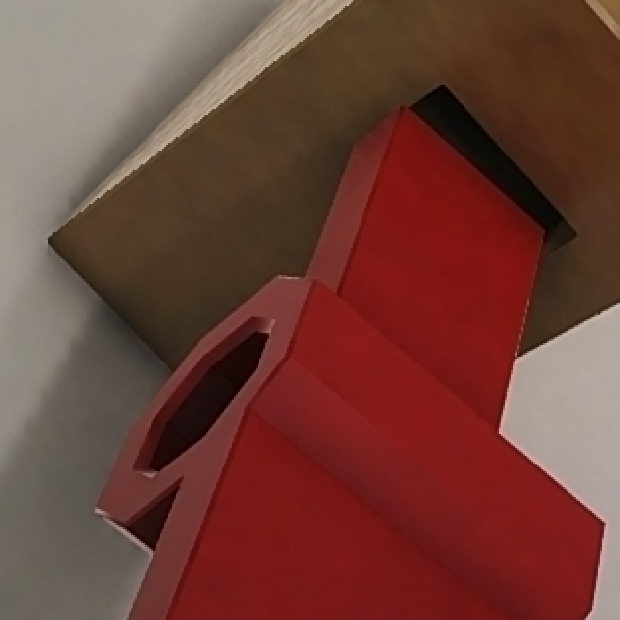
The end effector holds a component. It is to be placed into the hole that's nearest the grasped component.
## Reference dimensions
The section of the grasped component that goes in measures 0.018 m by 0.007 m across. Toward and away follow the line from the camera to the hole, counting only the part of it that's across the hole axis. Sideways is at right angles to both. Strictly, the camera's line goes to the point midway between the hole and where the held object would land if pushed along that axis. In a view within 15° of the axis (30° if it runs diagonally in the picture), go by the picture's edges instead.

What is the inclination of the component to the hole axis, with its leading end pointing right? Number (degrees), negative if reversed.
-12
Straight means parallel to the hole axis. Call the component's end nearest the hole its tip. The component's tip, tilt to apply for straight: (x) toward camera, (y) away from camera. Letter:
x
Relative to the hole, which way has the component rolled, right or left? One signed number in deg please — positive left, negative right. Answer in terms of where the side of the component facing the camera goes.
1
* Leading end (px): (450, 187)
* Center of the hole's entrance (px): (485, 177)
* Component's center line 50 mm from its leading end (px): (340, 557)
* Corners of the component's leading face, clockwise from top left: (352, 145), (404, 101), (546, 229), (494, 270)
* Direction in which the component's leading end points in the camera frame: [0.12, -0.56, 0.82]
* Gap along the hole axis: 3.5 mm
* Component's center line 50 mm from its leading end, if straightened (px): (154, 561)
